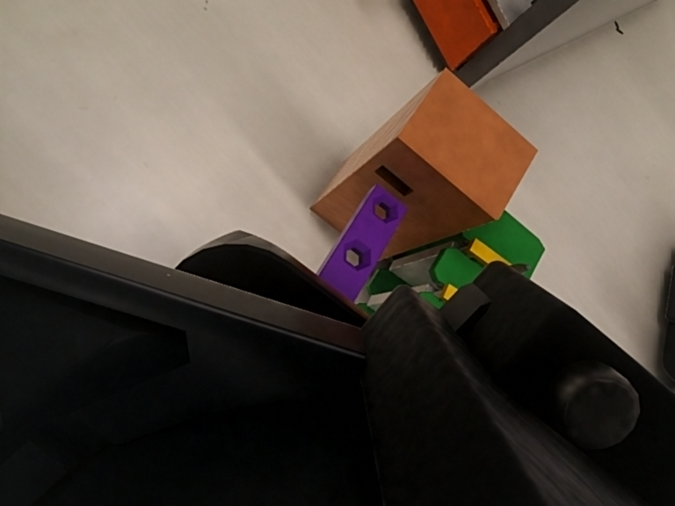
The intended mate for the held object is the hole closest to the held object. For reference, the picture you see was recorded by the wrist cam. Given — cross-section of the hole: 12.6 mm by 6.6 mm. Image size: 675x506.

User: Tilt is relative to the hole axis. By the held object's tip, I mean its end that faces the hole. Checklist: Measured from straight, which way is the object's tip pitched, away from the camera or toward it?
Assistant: The tip is pitched 9.7° away from the camera.
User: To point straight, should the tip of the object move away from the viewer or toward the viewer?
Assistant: toward
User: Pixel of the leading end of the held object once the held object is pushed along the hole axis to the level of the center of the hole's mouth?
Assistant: (400, 181)
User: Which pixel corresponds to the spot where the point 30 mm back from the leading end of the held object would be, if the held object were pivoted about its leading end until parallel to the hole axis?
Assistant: (334, 279)
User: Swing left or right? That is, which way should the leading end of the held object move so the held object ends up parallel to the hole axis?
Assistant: Right
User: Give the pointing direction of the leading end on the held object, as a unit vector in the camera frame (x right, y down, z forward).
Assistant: [0.47, -0.75, 0.47]
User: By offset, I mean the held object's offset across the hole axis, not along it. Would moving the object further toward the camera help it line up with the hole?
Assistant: No
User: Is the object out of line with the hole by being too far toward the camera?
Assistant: Yes
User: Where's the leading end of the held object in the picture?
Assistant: (388, 199)
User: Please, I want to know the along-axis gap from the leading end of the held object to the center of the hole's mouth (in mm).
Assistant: 7.2 mm
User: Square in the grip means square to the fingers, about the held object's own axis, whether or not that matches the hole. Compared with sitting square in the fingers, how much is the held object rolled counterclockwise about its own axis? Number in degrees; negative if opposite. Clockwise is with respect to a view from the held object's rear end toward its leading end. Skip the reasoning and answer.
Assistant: 0.5
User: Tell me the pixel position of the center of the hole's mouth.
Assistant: (393, 181)
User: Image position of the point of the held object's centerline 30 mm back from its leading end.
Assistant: (341, 275)
